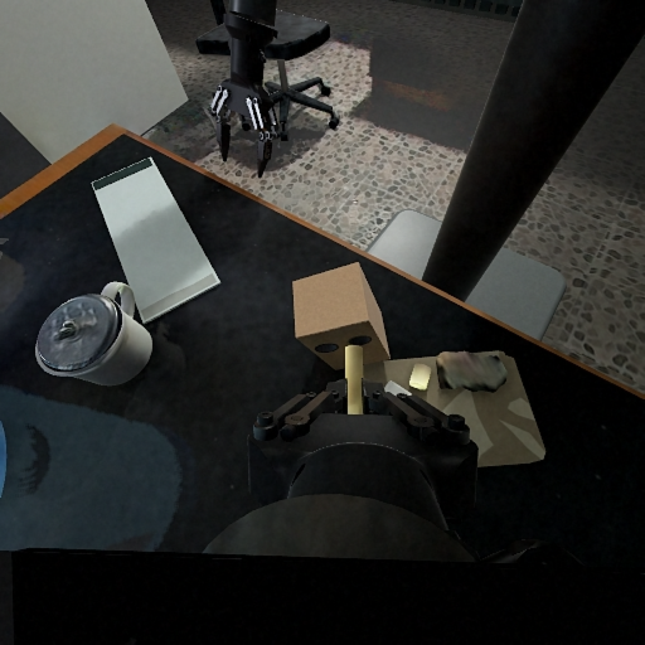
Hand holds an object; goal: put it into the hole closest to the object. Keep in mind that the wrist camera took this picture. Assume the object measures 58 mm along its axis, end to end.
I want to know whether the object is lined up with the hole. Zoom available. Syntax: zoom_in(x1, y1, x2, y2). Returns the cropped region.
zoom_in(310, 310, 440, 440)
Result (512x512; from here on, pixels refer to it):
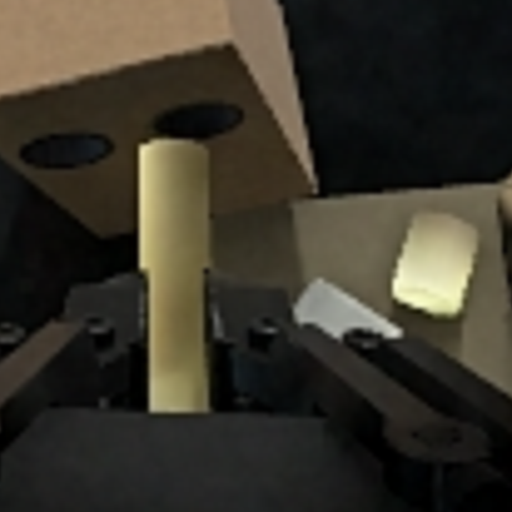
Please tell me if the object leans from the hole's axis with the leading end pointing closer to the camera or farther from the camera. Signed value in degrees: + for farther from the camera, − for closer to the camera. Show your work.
If it were straight, the object would be seen about 69° from end-on
It's seen about 71° from end-on
Its rear end leans 71 - 69 = 2° farther from the camera, so its leading end points closer to the camera
Answer: -2
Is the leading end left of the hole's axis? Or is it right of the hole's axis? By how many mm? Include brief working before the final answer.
Leading end at [172, 150], hole at [194, 122]
Gap along the axis ≈ 4.6 mm
Pushed straight in, it lands at [169, 129]
Its miss has a component of 25.7 px left
Scale that way ≈ 4.89 px/mm
Offset = 25.7 / 4.89 = 5.3 mm
Answer: 5.3 mm left
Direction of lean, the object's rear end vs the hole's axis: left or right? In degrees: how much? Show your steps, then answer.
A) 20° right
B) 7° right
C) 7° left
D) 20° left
Leading end at [172, 150]
50 mm back along its center line: [177, 402]
If it were straight, that would be at [209, 399]
The difference has a component of 32.3 px left
At about 5.37 px/mm, that's 32.3 / 5.37 = 6.0 mm
Its rear end leans asin(6.0 / 50) = 7° that way, so its leading end points right
Answer: C
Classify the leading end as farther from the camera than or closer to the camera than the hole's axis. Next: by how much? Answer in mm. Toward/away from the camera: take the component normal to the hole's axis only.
Unclear from this view: somewhere between 6.0 mm closer and 6.0 mm farther. I'd look again from closer, or from another side.
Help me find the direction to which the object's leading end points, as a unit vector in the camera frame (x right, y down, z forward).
[0.03, -0.91, 0.40]
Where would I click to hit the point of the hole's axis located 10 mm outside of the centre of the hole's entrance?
[201, 168]
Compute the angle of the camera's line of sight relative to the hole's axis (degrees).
68
